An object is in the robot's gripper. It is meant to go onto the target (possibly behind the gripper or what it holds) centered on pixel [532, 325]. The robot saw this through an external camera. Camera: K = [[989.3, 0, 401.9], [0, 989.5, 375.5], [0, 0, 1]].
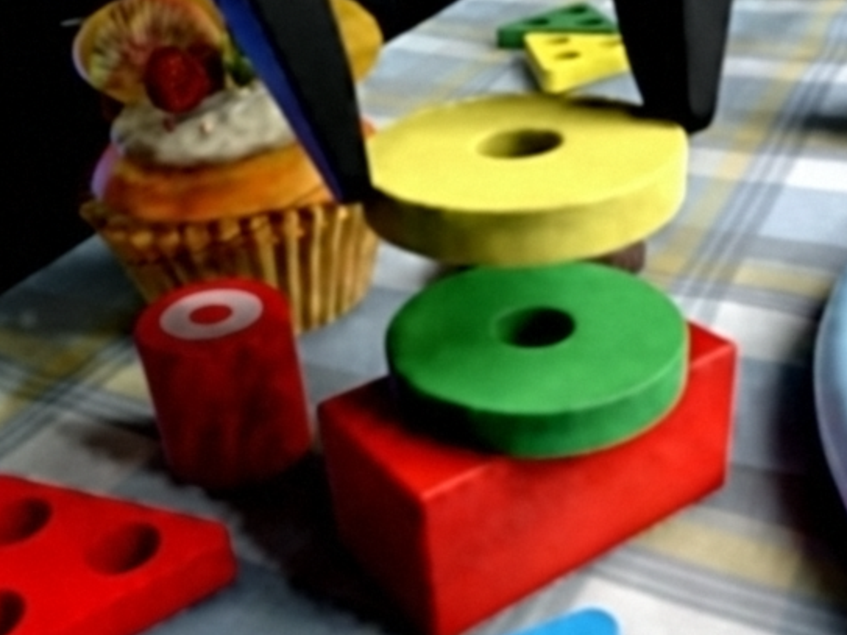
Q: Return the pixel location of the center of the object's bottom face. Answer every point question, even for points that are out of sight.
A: (519, 196)
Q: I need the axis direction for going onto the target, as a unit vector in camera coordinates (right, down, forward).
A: [0.10, 0.84, 0.53]
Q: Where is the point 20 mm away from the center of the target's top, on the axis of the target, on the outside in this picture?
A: (528, 197)
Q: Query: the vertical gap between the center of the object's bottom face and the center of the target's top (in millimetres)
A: 19 mm
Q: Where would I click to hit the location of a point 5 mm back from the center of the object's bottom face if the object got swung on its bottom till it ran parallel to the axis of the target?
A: (517, 162)
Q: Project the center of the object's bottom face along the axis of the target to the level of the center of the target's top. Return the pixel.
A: (523, 315)
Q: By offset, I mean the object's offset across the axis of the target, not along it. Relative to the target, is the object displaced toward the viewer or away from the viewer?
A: Away from the viewer
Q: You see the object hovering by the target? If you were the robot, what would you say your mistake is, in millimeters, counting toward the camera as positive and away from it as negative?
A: -3 mm
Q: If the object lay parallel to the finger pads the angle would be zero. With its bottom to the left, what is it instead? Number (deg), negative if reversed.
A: 0
